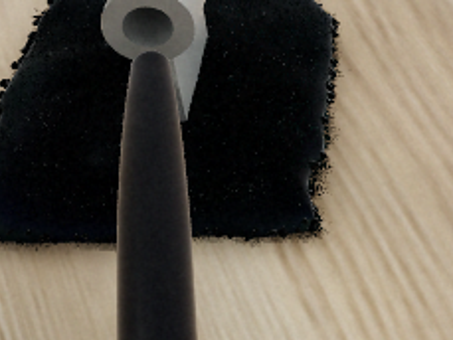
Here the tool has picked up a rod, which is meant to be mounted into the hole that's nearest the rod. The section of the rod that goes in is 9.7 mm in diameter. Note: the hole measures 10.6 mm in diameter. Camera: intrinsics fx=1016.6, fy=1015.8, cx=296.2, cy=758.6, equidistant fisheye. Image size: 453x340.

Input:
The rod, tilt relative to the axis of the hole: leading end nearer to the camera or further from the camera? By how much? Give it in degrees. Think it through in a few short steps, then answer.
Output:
Leading end at (150, 60)
50 mm back along its center line: (152, 220)
If it were straight, that would be at (98, 234)
The difference has a component of 22.6 px nearer to the camera
At about 4.2 px/mm, that's 22.6 / 4.2 = 5.4 mm
Its tail end leans asin(5.4 / 50) = 6° that way, so its leading end points further from the camera
Answer: 6° further
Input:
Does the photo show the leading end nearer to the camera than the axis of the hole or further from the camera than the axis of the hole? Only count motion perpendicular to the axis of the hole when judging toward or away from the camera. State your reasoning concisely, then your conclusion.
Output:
Leading end at (150, 60), hole at (147, 27)
Gap along the axis ≈ 15.8 mm
Pushed straight in, it lands at (164, 18)
Its miss has a component of 12.1 px nearer to the camera
Scale that way ≈ 3.82 px/mm
Offset = 12.1 / 3.82 = 3.2 mm
Answer: nearer
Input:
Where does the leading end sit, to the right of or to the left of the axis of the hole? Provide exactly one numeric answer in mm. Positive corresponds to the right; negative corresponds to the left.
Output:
2.7
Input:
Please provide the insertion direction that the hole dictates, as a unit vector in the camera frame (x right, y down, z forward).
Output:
[0.08, -0.96, 0.27]
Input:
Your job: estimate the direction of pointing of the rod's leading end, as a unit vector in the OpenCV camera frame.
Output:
[-0.10, -0.94, 0.31]
